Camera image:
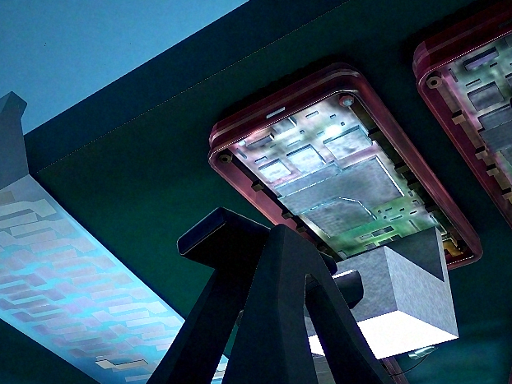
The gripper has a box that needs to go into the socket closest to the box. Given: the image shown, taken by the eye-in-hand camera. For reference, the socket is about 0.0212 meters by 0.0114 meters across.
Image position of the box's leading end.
(316, 278)

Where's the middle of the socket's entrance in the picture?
(331, 295)

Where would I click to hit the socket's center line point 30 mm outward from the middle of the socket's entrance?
(274, 272)

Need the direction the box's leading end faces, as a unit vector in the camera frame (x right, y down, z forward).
[0.63, 0.33, 0.70]

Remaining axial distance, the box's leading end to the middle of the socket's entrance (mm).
12 mm

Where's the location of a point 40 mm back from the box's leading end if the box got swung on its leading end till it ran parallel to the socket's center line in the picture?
(228, 240)

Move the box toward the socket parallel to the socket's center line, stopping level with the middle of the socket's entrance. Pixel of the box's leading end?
(337, 287)

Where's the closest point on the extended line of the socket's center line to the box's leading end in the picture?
(310, 287)

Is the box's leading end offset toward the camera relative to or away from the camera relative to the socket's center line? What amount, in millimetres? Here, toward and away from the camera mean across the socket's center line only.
toward, 1 mm

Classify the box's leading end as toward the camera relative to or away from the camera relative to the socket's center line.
toward

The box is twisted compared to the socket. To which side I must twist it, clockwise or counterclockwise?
Clockwise

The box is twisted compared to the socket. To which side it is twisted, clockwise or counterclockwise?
Counterclockwise

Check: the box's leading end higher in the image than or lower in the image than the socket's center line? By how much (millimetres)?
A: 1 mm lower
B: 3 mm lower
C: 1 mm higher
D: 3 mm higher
D

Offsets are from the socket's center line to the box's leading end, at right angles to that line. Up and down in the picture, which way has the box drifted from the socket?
Up

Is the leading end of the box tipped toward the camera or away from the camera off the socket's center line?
toward

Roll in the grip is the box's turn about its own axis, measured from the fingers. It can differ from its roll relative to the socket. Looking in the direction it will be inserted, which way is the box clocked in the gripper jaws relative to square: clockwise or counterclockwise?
Counterclockwise

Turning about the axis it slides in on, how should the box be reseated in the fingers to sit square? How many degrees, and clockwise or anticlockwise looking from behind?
6 degrees clockwise

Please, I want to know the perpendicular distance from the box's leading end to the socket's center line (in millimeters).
3 mm
